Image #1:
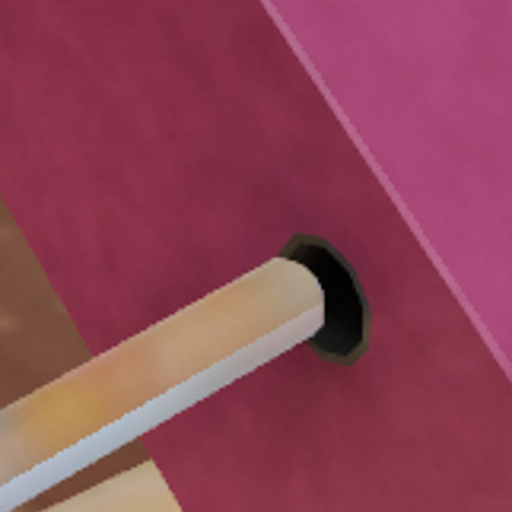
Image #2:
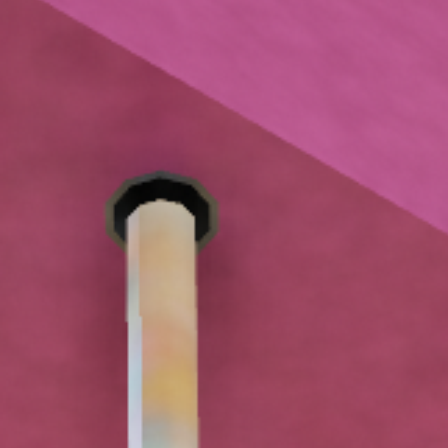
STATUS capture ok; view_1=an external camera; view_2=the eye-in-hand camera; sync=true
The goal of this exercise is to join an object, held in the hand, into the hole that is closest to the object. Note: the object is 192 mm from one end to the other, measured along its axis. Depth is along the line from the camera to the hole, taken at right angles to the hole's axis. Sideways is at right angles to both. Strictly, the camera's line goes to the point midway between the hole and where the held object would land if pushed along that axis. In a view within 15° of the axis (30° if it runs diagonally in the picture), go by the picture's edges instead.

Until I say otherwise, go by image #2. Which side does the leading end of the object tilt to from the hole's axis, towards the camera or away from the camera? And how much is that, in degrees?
towards, 5.8°
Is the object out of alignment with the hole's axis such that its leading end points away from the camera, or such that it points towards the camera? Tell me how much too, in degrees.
towards, 5.8°
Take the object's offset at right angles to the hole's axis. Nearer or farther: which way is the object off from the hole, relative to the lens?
Nearer
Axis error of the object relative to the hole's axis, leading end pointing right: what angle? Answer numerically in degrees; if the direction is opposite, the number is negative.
-0.4
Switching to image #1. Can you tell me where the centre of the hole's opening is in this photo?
[323, 299]
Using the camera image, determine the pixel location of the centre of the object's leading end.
[310, 286]
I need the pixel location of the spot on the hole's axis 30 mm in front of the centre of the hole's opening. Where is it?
[3, 444]
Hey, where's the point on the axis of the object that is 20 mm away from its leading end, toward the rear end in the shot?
[105, 403]
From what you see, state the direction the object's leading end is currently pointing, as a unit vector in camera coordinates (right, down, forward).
[0.79, -0.36, 0.50]
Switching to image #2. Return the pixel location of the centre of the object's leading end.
[160, 213]
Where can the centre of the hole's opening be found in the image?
[161, 217]
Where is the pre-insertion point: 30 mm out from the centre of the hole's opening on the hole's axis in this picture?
[161, 438]
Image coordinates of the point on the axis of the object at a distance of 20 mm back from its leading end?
[162, 373]
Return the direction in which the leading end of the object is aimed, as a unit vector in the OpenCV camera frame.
[0.03, -0.81, 0.58]
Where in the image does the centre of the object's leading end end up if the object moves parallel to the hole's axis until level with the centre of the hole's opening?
[160, 204]
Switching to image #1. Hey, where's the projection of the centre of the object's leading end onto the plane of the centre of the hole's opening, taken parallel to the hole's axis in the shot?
[323, 281]
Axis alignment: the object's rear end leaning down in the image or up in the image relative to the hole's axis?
down
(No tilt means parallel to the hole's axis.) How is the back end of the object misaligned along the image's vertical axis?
Tilted down
